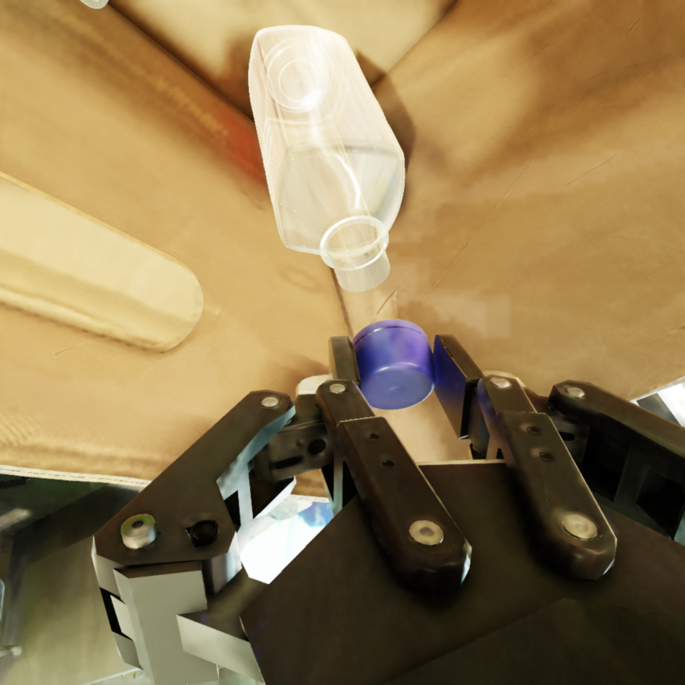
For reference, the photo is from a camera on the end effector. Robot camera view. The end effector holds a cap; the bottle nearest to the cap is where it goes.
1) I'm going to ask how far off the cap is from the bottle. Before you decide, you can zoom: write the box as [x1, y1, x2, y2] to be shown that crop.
[280, 240, 470, 430]
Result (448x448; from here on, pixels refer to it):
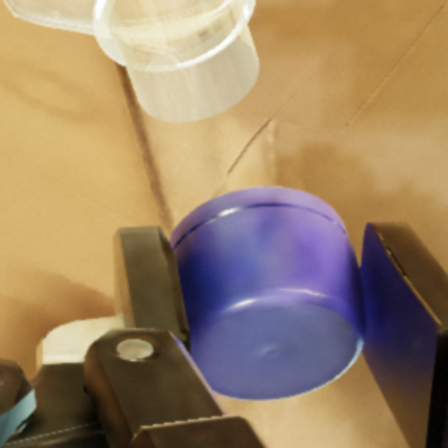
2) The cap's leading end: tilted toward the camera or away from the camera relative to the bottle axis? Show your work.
If it were straight, the cap would be seen about 59° from end-on
It's seen about 50° from end-on
Its back end leans 59 - 50 = 9° toward the camera, so its leading end points away from the camera
=> away
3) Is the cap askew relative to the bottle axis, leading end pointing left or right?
right
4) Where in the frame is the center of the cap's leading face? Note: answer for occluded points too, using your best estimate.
(255, 246)
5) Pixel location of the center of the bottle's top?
(198, 81)
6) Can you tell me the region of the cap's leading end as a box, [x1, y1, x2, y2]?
[166, 183, 346, 302]
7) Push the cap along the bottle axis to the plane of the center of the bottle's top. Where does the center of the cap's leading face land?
(200, 83)
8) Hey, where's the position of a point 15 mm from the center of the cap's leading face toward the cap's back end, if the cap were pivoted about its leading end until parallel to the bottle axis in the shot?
(281, 323)
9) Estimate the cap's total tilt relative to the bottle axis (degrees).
12
